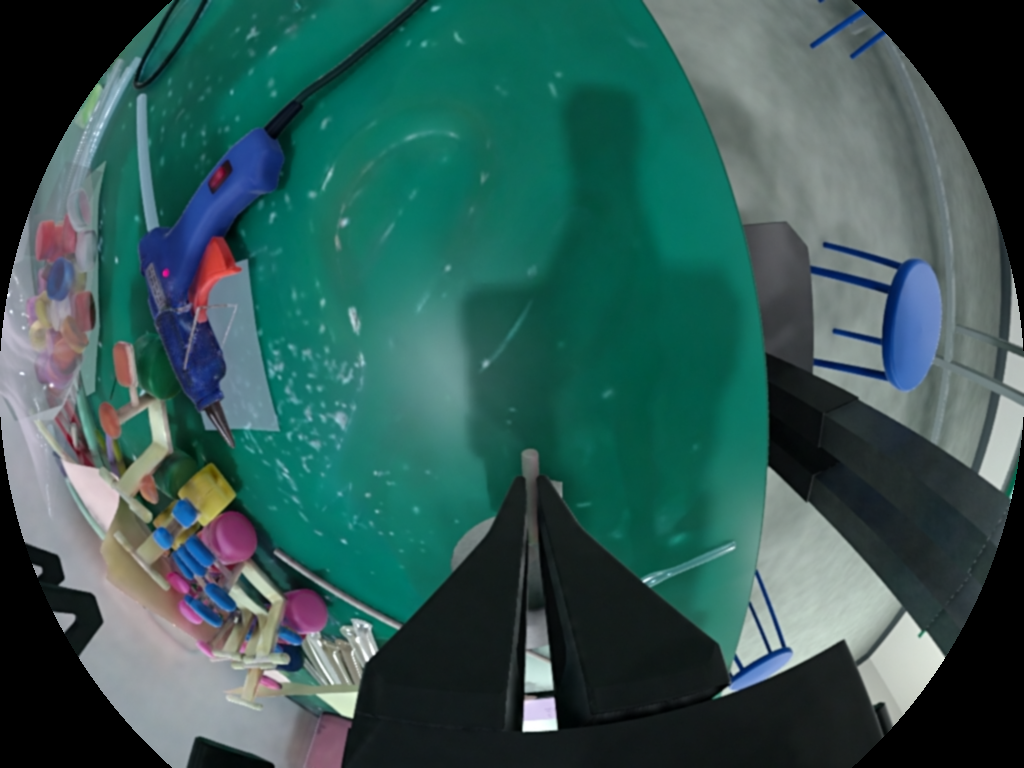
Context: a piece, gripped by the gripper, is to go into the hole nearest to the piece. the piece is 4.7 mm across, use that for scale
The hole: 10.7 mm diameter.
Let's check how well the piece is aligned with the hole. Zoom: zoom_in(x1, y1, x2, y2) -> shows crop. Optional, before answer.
zoom_in(480, 450, 630, 600)
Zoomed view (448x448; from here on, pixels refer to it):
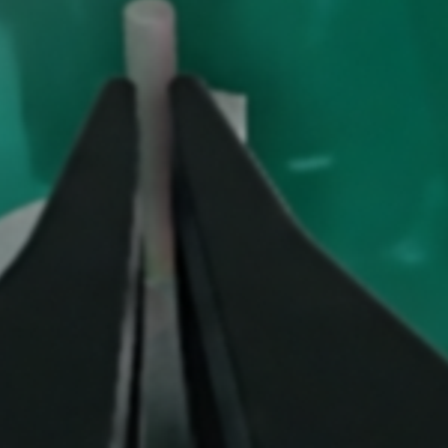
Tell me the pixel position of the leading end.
(157, 268)
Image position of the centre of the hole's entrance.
(124, 312)
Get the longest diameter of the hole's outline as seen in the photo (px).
92
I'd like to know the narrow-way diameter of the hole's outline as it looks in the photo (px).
63
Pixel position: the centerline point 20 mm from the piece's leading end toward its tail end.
(153, 144)
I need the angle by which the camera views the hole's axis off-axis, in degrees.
44
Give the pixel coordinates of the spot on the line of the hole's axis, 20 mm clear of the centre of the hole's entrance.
(112, 185)
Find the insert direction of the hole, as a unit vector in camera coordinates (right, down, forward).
[0.08, 0.95, 0.32]
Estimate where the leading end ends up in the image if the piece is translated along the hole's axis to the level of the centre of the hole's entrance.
(159, 297)
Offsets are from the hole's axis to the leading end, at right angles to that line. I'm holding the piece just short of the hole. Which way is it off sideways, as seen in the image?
Right.
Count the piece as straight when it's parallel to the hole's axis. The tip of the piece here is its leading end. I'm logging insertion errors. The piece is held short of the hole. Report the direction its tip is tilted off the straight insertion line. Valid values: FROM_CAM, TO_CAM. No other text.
FROM_CAM
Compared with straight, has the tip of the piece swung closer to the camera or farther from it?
farther
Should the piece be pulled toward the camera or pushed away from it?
pulled
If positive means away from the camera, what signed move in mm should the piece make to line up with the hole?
-2.2 mm
